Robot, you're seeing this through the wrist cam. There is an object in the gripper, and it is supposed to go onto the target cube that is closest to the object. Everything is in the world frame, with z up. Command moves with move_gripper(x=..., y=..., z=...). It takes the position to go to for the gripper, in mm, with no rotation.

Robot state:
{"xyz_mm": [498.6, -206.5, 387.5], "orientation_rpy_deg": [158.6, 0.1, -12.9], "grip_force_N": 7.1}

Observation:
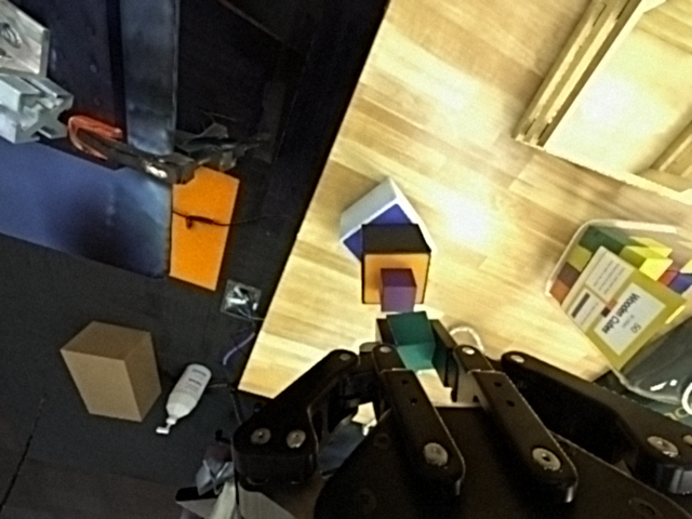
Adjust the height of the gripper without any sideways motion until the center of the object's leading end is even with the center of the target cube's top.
move_gripper(x=498.6, y=-206.5, z=360.6)

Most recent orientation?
[158.6, 0.1, -12.9]

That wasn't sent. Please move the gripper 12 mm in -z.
move_gripper(x=498.6, y=-206.5, z=375.5)
